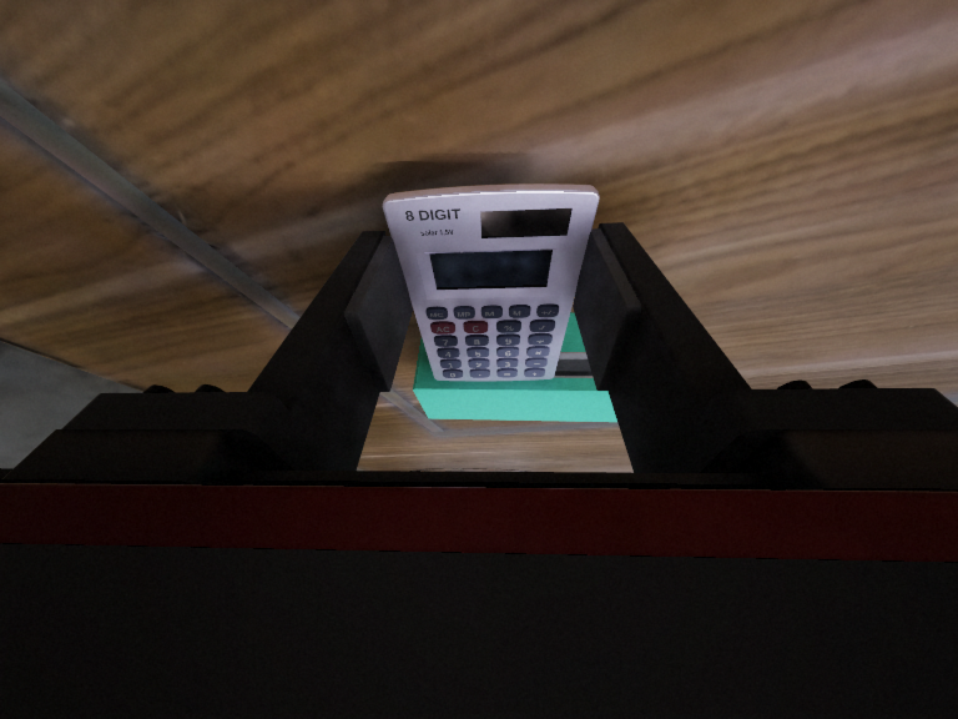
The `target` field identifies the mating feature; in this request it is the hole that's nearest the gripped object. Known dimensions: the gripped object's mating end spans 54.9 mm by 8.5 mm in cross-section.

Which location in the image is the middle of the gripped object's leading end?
[493, 376]

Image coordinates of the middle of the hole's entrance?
[548, 364]

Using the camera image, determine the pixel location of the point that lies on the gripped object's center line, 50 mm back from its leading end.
[491, 296]

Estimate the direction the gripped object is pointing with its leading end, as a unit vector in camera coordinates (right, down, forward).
[0.05, 0.59, 0.81]

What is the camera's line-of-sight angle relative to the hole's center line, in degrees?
31°

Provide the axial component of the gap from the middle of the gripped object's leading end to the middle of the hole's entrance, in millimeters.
2.0 mm

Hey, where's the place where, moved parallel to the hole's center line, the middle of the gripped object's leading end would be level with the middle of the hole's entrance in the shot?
[493, 378]

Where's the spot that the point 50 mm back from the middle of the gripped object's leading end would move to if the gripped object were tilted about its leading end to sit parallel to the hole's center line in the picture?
[490, 306]

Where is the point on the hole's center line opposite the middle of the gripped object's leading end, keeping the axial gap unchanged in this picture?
[548, 362]

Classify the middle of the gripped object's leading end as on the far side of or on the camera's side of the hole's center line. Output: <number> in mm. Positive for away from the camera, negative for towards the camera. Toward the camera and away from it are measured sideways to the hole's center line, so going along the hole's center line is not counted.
-10.8

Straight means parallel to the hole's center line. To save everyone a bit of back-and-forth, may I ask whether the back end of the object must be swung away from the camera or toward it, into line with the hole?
Toward

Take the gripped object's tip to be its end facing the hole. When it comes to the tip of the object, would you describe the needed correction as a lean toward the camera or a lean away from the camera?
Away

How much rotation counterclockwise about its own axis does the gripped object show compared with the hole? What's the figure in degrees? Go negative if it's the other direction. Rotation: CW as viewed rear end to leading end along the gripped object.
2

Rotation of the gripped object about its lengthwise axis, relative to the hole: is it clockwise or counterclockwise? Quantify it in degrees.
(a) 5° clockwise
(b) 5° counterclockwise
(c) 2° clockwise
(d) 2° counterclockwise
d

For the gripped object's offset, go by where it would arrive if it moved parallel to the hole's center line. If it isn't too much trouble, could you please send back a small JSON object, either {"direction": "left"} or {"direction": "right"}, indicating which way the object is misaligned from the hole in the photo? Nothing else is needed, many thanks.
{"direction": "left"}

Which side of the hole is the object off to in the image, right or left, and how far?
Left, 25.2 mm
